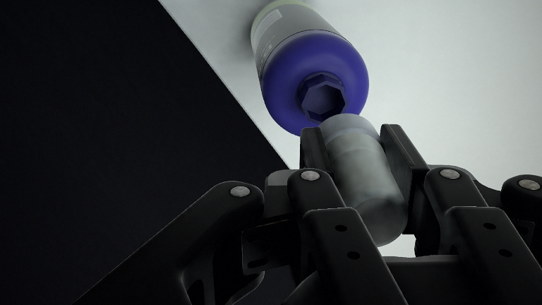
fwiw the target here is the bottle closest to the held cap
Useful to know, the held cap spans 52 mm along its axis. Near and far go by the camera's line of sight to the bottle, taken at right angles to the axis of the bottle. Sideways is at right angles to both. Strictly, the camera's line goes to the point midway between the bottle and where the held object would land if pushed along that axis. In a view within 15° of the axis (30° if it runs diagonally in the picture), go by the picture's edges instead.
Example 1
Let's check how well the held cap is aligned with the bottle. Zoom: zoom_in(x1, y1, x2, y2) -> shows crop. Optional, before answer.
zoom_in(210, 55, 460, 305)
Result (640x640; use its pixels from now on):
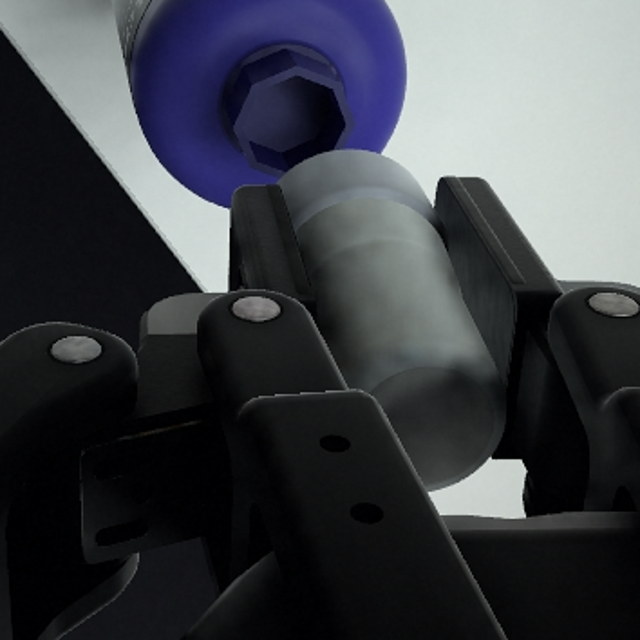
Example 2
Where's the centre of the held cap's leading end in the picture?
[342, 230]
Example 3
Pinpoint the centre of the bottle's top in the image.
[294, 124]
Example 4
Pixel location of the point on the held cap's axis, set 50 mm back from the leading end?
[420, 420]
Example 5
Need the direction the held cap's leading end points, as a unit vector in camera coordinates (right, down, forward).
[-0.03, -0.42, 0.91]
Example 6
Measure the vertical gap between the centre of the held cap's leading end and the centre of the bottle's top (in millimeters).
29.6 mm
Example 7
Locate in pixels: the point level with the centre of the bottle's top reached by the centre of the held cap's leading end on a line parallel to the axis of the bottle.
[304, 158]
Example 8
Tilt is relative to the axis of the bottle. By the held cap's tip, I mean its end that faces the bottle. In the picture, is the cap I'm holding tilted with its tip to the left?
No
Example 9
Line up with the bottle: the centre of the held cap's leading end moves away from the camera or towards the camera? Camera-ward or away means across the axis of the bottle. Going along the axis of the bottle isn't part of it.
Towards
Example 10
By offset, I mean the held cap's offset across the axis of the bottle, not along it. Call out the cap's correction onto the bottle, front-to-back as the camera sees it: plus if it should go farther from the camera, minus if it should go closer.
-6.0 mm
